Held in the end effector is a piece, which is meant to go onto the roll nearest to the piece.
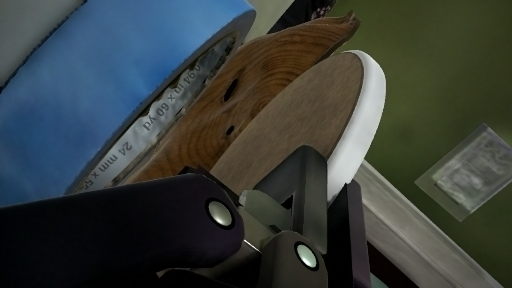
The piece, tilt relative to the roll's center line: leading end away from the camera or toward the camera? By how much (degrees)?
toward, 11 deg
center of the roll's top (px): (153, 129)
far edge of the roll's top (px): (166, 136)
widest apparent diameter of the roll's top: 325 px
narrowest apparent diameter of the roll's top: 39 px
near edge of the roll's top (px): (130, 116)
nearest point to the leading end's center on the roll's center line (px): (228, 196)
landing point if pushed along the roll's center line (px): (176, 107)
